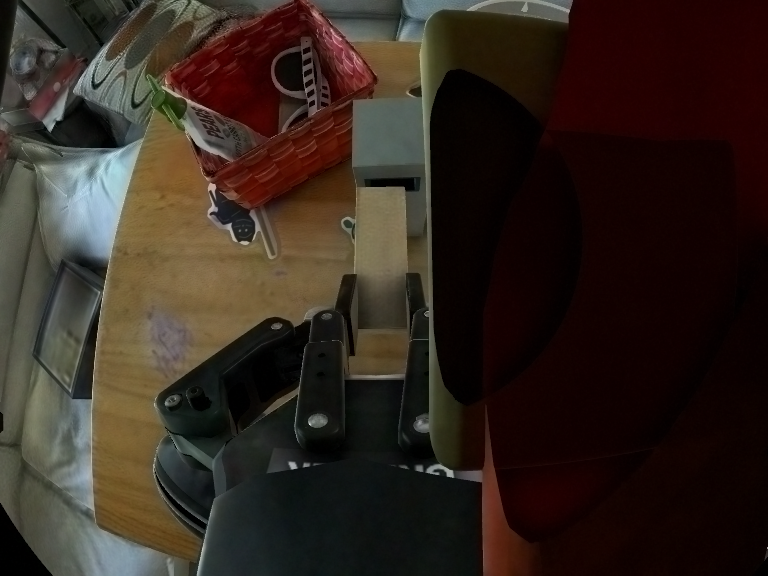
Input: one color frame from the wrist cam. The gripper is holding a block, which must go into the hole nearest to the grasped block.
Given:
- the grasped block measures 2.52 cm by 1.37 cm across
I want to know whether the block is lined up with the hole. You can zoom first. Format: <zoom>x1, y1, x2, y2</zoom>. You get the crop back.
<zoom>300, 110, 560, 370</zoom>
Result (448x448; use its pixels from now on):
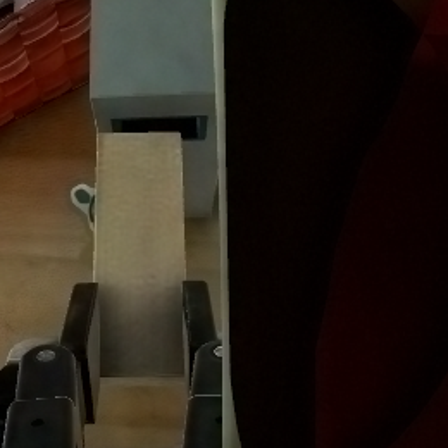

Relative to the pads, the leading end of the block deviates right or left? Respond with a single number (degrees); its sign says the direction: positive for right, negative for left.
0

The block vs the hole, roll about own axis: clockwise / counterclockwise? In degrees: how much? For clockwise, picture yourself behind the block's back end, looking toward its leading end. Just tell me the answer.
Clockwise, 2 deg

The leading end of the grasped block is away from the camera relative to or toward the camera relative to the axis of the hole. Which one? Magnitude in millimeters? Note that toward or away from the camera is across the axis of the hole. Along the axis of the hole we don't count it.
Toward, 10.8 mm

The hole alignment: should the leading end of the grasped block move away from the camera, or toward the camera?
Away

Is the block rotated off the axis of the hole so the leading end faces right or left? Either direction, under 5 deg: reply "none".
none

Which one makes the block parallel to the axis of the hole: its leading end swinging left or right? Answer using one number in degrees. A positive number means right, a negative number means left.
-1

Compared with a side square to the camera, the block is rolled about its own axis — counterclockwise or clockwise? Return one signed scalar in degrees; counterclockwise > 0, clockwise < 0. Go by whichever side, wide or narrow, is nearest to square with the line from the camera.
+1

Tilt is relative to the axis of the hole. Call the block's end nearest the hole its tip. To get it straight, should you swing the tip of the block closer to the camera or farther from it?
closer

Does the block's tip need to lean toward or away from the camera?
It needs to lean toward the camera.

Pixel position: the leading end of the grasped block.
[139, 143]

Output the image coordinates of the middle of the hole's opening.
[159, 129]

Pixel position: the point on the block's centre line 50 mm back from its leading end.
[139, 296]

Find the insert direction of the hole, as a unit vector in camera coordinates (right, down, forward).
[-0.03, -0.97, 0.23]

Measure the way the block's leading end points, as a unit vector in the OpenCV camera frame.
[-0.01, -0.95, 0.30]

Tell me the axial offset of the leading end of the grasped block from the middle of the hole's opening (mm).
10.6 mm

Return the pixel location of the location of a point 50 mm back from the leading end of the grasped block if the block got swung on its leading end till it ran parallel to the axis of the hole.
[143, 300]

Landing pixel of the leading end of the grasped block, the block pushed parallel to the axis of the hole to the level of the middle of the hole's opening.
[138, 114]
